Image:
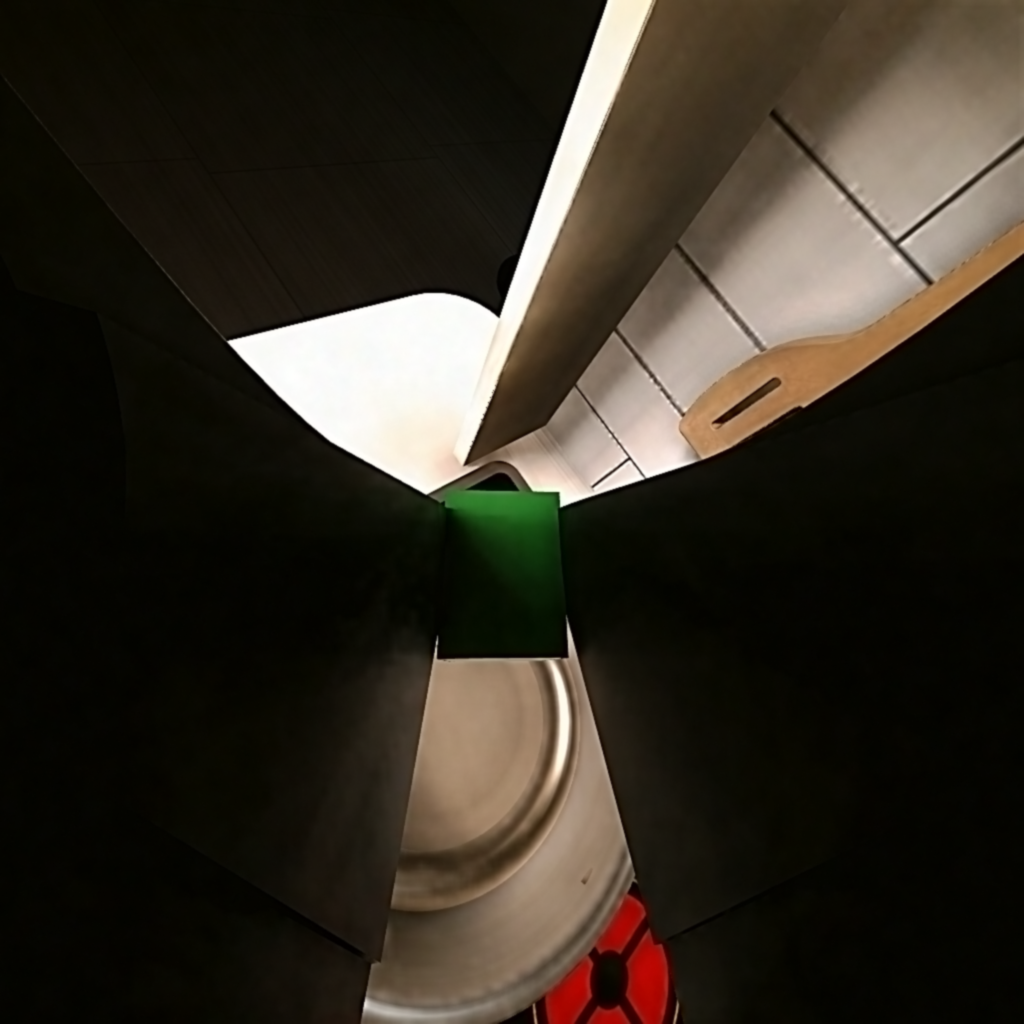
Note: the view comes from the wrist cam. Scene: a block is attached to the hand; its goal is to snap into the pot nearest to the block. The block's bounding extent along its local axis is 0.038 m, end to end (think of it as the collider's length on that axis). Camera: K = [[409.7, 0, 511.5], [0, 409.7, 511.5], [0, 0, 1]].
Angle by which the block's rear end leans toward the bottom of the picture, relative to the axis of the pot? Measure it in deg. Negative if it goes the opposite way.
1

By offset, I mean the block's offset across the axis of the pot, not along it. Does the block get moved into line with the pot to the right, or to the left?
left

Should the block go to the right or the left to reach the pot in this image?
The left

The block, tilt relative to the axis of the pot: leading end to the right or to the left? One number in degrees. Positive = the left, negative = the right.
-15

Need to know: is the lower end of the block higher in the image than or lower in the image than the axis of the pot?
Higher
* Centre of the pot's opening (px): (476, 735)
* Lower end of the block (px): (496, 597)
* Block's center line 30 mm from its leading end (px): (501, 576)
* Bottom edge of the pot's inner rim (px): (468, 1017)
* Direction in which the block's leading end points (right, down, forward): [-0.07, 0.35, 0.93]
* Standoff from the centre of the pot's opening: 10.1 mm
